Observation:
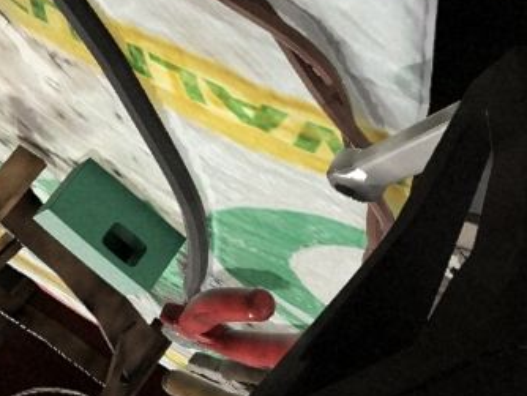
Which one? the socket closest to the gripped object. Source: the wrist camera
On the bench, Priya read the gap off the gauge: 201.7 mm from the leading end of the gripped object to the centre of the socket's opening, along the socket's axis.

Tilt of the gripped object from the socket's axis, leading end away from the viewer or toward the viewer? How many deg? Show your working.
If it were straight, the gripped object would be seen about 31° from end-on
It's seen about 30° from end-on
Its rear end leans 31 - 30 = 1° toward the viewer, so its leading end points away from the viewer
So: 1° away

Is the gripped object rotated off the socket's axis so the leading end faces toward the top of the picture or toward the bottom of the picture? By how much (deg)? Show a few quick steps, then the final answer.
Leading end at [344, 182]
30 mm back along its center line: [409, 153]
If it were straight, that would be at [413, 159]
The difference has a component of 7.6 px toward the top of the picture
At about 4.68 px/mm, that's 7.6 / 4.68 = 1.6 mm
Its rear end leans asin(1.6 / 30) = 3° that way, so its leading end points toward the bottom of the picture
So: 3° down

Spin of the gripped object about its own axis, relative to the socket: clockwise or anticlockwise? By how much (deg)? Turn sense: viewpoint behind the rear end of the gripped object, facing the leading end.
6° anticlockwise

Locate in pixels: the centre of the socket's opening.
[124, 244]

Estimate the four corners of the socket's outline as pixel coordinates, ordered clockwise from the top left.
[116, 219], [149, 247], [132, 270], [98, 242]

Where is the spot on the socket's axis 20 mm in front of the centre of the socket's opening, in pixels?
[136, 241]

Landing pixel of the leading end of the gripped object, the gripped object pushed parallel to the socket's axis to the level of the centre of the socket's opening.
[123, 245]

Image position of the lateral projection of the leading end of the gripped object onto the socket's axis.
[345, 181]

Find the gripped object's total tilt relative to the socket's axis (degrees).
3
